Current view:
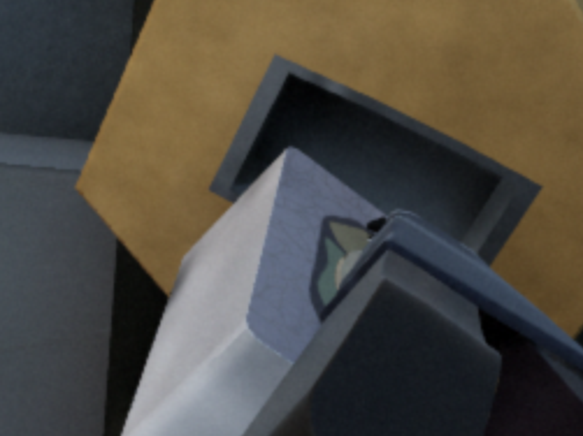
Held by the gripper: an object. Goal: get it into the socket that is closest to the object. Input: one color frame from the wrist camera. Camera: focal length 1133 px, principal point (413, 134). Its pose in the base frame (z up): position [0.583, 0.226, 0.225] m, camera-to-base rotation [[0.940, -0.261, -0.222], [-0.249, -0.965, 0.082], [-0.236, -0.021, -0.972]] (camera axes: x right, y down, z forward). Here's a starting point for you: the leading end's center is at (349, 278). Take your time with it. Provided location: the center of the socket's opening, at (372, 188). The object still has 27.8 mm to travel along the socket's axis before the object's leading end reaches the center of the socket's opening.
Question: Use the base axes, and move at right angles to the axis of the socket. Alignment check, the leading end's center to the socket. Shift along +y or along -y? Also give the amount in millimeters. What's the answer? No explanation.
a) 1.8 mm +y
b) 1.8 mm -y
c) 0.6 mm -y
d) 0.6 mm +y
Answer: b
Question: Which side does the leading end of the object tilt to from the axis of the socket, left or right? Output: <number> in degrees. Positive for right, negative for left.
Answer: -4
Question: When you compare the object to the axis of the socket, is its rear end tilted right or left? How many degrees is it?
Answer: right, 4°
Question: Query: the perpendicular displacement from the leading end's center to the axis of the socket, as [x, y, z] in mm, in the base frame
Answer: [-1.0, -1.8, -1.0]
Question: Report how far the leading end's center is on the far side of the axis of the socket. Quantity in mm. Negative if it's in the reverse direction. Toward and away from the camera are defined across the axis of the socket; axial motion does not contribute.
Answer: -2.3
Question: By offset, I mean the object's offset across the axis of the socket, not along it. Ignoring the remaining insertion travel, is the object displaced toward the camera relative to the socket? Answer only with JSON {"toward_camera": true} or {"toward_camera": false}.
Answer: {"toward_camera": true}
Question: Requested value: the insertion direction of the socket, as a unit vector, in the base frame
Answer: [0.00, 0.48, -0.87]
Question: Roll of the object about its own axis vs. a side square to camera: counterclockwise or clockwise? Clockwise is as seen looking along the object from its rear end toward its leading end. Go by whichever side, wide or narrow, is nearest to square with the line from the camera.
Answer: clockwise
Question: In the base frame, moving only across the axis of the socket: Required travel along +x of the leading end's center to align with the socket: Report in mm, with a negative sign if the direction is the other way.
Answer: -1.0
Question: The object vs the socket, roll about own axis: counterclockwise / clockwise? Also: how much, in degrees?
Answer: clockwise, 15°
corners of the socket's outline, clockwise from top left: (289, 69), (521, 184), (448, 296), (228, 192)
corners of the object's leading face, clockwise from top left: (288, 142), (508, 307), (402, 399), (186, 249)
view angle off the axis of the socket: 30°
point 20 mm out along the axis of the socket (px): (355, 260)
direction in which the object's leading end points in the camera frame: [0.02, -0.47, 0.88]
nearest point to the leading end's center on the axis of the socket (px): (347, 293)
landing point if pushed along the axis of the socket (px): (374, 175)
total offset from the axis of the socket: 2.3 mm
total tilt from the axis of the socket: 4°
